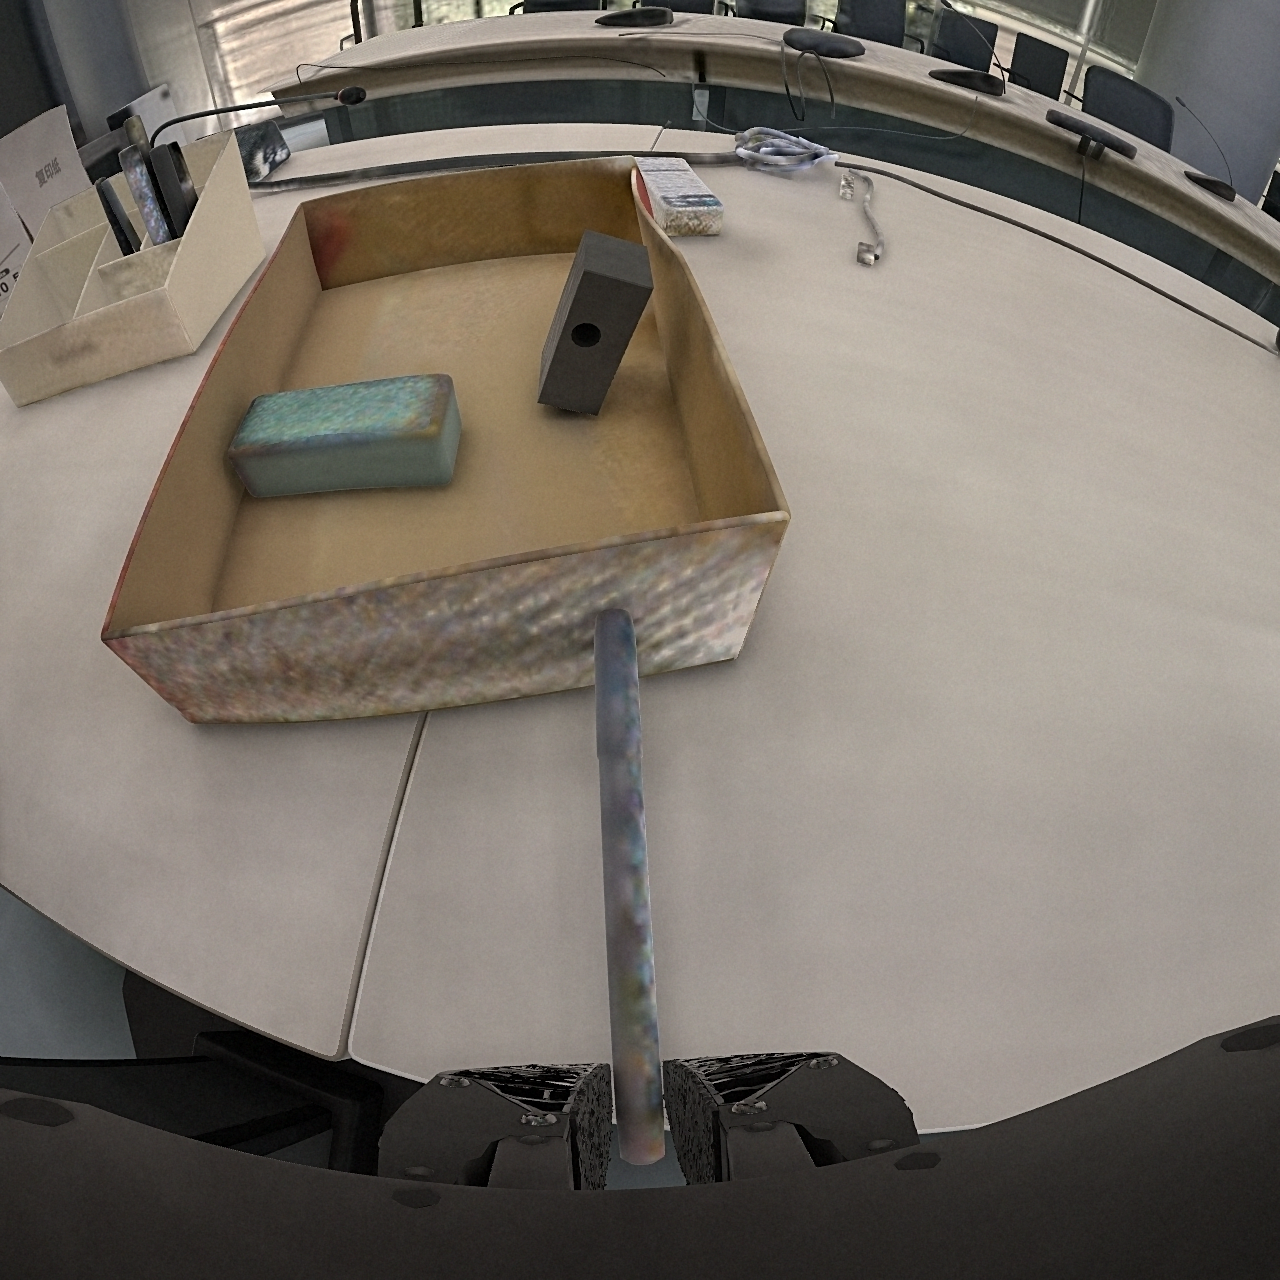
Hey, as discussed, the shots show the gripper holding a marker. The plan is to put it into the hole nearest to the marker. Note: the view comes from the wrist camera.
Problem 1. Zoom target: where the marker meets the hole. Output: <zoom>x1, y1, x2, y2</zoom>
<zoom>330, 250, 920, 840</zoom>
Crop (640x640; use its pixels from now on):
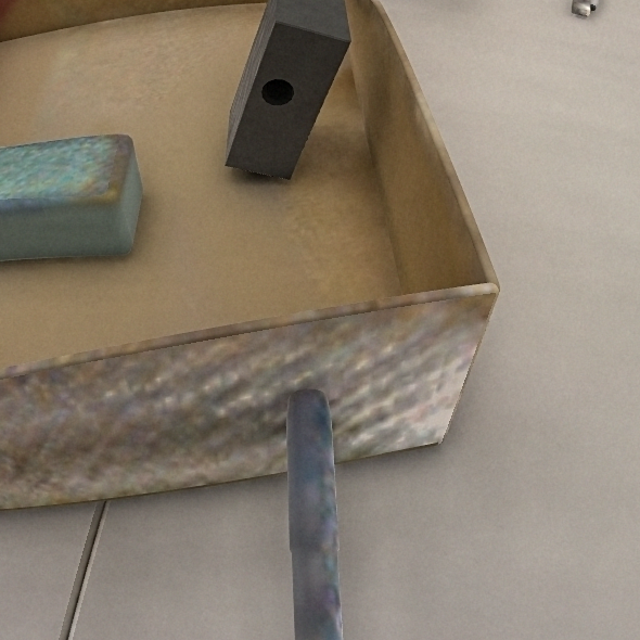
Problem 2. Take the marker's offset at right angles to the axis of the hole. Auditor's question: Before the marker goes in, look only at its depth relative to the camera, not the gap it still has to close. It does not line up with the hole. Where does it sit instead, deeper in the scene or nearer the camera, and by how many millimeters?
Deeper in the scene, 4.2 mm
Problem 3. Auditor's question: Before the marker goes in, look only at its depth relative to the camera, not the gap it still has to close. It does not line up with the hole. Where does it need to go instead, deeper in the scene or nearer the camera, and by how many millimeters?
Nearer the camera, 4.2 mm
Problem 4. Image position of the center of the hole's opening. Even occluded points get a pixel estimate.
(277, 92)
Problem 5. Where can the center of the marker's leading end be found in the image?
(307, 396)
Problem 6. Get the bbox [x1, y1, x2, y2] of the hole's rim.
[261, 79, 294, 105]
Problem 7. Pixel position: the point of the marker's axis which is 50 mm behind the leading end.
(315, 576)
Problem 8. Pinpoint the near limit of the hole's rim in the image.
(277, 79)
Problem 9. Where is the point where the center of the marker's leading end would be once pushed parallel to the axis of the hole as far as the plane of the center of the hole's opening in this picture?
(297, 100)
